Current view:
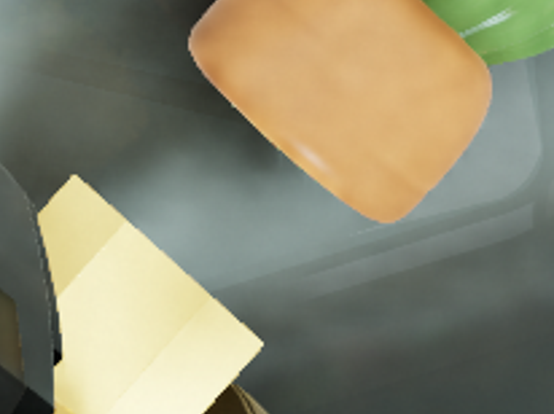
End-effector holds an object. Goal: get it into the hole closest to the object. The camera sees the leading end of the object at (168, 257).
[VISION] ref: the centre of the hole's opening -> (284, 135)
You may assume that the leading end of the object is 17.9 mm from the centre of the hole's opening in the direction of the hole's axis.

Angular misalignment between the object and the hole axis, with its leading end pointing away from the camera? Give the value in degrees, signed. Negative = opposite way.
+14
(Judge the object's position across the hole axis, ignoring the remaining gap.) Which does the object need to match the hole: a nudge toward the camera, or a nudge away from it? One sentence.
It needs a nudge away from the camera.
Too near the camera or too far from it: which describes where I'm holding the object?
Too near the camera.
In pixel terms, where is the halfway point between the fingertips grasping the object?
(67, 335)
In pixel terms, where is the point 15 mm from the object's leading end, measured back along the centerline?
(84, 352)
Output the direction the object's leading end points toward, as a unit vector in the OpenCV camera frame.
[0.66, -0.75, 0.00]
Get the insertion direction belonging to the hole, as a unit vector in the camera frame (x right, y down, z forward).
[0.64, -0.73, -0.24]
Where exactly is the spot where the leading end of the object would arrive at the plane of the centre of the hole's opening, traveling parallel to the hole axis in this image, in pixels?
(271, 144)
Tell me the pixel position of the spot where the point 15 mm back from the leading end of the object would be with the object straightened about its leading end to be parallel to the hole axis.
(87, 346)
